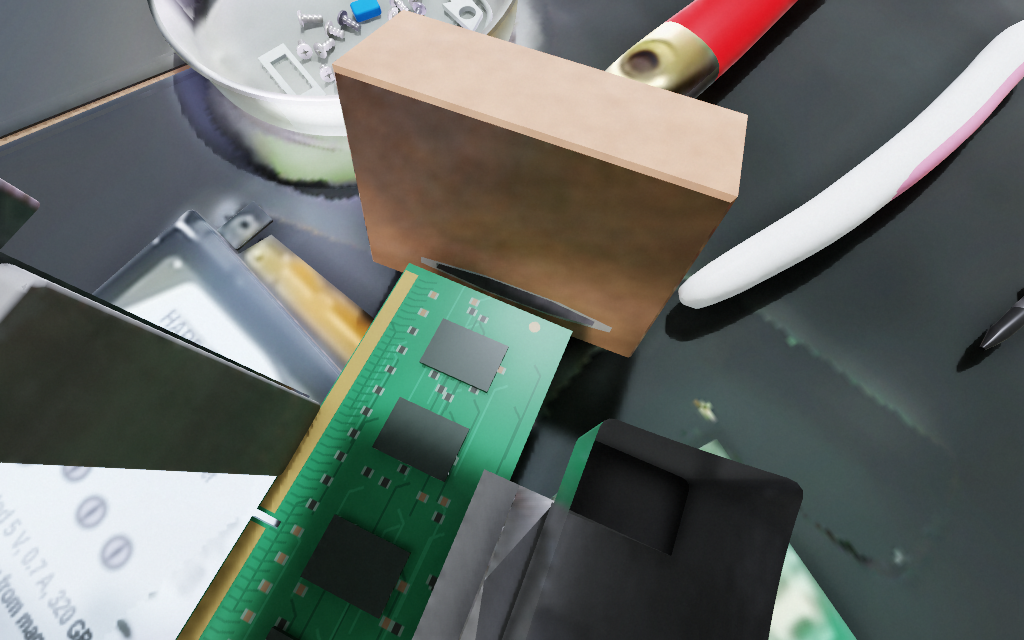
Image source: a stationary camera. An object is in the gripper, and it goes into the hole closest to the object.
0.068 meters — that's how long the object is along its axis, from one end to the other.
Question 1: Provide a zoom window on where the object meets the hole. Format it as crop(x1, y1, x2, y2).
crop(130, 30, 740, 640)
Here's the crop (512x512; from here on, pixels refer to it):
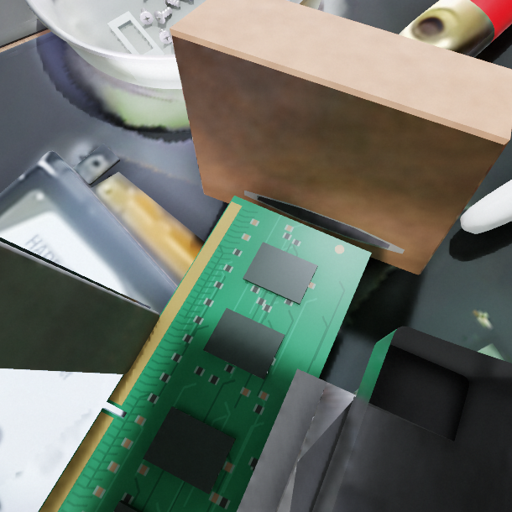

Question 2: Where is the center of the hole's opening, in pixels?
(321, 221)

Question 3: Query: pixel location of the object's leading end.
(301, 224)

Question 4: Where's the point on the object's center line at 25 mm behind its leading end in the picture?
(240, 341)

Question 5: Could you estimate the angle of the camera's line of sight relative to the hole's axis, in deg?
53

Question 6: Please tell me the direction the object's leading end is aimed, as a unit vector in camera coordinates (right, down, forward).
[0.41, -0.84, 0.37]

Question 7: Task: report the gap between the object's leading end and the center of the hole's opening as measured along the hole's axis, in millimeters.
6.1

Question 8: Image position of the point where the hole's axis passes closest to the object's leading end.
(311, 242)

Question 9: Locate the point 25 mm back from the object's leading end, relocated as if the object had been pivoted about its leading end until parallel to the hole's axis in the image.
(242, 335)

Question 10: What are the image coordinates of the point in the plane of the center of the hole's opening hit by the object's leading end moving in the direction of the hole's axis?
(312, 203)

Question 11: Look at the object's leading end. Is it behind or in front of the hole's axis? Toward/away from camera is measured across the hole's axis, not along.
in front

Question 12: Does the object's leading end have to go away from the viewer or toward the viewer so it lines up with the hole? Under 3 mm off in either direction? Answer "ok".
away

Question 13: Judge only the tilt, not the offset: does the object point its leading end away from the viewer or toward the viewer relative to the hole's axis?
toward
